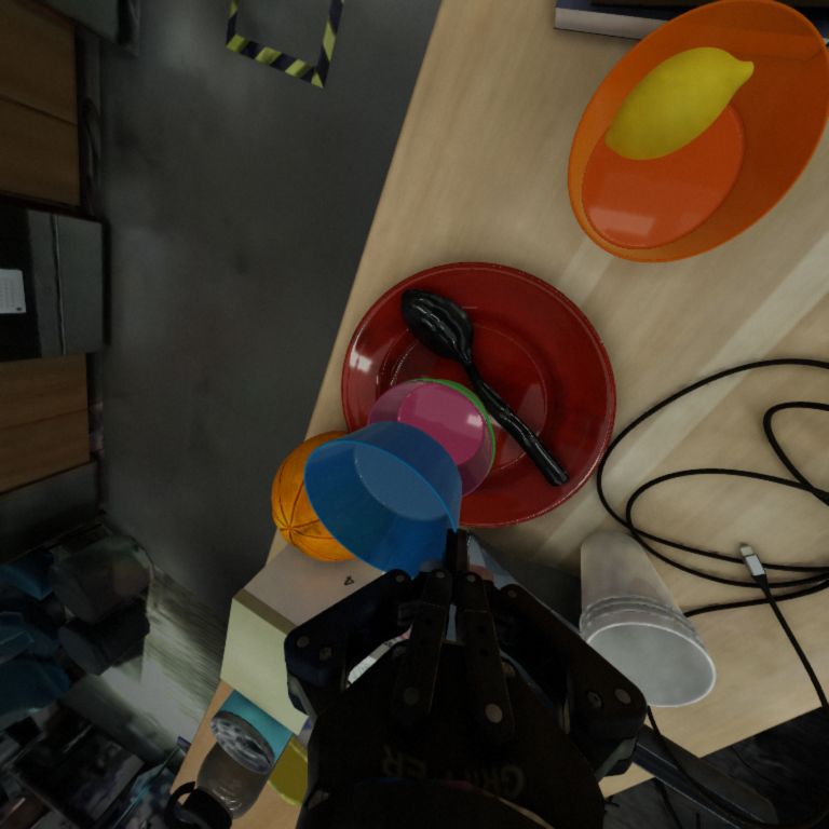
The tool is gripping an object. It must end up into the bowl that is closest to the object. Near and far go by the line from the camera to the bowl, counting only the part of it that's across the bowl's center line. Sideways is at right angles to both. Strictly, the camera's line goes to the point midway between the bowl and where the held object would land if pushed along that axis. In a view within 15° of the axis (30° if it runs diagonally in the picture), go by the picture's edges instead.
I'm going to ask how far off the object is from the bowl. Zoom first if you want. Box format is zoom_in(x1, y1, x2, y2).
zoom_in(340, 340, 560, 560)
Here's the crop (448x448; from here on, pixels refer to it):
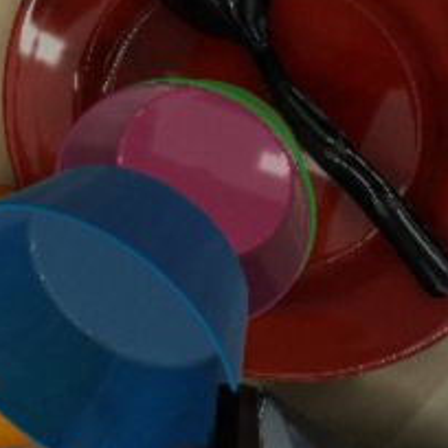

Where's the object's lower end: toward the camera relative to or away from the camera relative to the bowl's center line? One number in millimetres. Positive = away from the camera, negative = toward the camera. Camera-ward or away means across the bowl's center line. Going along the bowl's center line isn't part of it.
6.9

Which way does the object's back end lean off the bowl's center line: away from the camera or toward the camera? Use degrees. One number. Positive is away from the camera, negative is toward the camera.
11
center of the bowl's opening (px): (173, 213)
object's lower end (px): (132, 269)
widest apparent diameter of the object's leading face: 244 px
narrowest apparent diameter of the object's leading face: 166 px
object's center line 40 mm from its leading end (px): (80, 339)
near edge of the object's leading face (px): (189, 195)
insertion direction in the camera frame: [0.34, -0.32, 0.88]
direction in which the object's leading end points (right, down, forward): [0.43, -0.46, 0.78]
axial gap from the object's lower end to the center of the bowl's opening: 42.0 mm
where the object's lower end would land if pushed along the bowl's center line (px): (166, 224)
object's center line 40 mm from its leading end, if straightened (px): (89, 326)
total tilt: 11°
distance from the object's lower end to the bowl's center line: 7.0 mm
